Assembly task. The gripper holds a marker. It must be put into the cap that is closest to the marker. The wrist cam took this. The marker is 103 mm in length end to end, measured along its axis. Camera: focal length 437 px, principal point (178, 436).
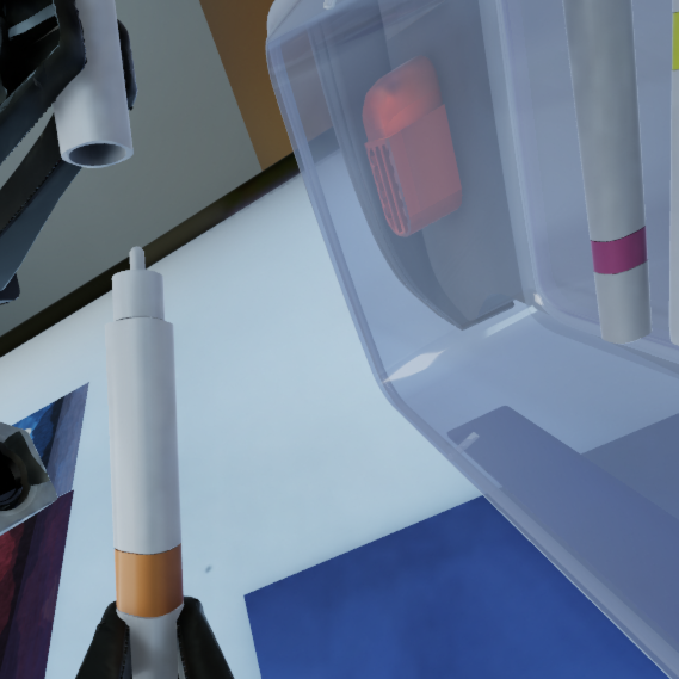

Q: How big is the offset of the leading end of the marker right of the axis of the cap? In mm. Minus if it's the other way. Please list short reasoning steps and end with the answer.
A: Leading end at (136, 246), cap at (97, 155)
Gap along the axis ≈ 17.3 mm
Pushed straight in, it lands at (124, 150)
Its miss has a component of 27.0 px right
Scale that way ≈ 5.23 px/mm
Offset = 27.0 / 5.23 = 5.2 mm
So: 5.2
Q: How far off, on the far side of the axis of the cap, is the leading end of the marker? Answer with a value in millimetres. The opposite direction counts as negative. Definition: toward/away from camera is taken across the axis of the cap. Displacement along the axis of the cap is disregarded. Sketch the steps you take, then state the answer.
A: Leading end at (136, 246), cap at (97, 155)
Gap along the axis ≈ 17.3 mm
Pushed straight in, it lands at (124, 150)
Its miss has a component of 2.6 px toward the camera
Scale that way ≈ 2.03 px/mm
Offset = 2.6 / 2.03 = 1.3 mm
So: -1.3
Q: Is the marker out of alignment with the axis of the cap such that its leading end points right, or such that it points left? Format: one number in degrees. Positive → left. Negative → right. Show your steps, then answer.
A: Leading end at (136, 246)
50 mm back along its center line: (146, 494)
If it were straight, that would be at (166, 480)
The difference has a component of 21.7 px left
At about 4.62 px/mm, that's 21.7 / 4.62 = 4.7 mm
Its rear end leans asin(4.7 / 50) = 5° that way, so its leading end points right
So: -5
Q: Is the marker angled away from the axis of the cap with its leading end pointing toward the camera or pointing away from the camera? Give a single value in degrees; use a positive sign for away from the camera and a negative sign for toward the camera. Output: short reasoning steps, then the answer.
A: If it were straight, the marker would be seen about 81° from end-on
It's seen about 68° from end-on
Its rear end leans 81 - 68 = 13° toward the camera, so its leading end points away from the camera
So: 13
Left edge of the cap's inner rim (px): (68, 157)
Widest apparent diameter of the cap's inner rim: 58 px
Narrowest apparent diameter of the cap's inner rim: 22 px
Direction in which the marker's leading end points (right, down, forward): [-0.04, -1.00, -0.03]
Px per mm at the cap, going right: 5.2
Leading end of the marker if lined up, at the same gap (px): (111, 250)
